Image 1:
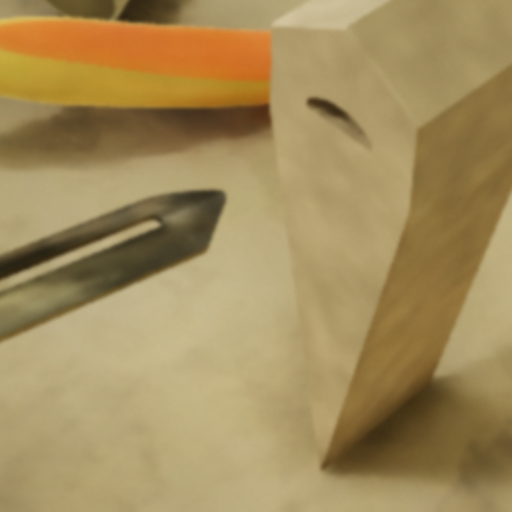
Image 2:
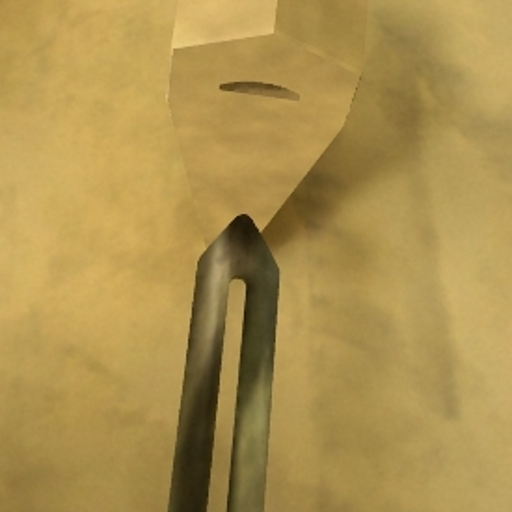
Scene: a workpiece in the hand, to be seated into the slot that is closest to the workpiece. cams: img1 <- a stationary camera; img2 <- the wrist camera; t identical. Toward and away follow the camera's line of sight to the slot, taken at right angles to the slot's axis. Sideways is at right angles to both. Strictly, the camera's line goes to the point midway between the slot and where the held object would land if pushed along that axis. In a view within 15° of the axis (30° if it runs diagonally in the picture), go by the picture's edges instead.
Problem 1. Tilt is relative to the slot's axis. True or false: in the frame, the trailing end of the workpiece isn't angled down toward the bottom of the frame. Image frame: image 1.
True
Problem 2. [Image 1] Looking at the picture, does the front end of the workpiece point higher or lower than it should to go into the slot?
lower
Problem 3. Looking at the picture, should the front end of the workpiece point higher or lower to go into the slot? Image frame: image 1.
higher
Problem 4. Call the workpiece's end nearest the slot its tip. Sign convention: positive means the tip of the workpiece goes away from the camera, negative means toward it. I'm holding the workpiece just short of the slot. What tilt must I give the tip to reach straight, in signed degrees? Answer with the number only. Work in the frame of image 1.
-10.0
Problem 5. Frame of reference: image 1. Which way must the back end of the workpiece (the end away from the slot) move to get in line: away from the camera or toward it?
Away from the camera
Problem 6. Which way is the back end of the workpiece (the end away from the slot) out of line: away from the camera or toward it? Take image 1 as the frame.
Toward it
